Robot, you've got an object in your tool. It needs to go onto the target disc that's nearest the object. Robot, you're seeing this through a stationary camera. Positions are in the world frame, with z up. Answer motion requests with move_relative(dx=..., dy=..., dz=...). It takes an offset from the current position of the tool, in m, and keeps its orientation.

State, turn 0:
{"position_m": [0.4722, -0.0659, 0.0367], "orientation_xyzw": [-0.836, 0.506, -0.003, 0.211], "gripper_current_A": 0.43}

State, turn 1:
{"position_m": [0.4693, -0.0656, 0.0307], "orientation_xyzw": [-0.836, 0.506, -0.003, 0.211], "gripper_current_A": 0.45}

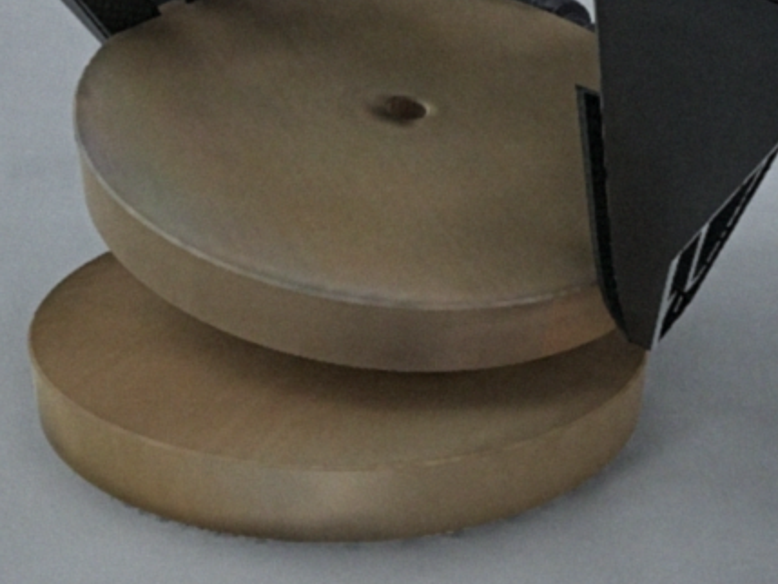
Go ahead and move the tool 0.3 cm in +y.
move_relative(dx=0.0000, dy=0.0030, dz=0.0000)

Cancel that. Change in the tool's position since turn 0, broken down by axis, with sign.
[-0.0029, 0.0003, -0.0060]

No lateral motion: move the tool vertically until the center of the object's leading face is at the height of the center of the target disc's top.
move_relative(dx=0.0000, dy=0.0000, dz=-0.0188)
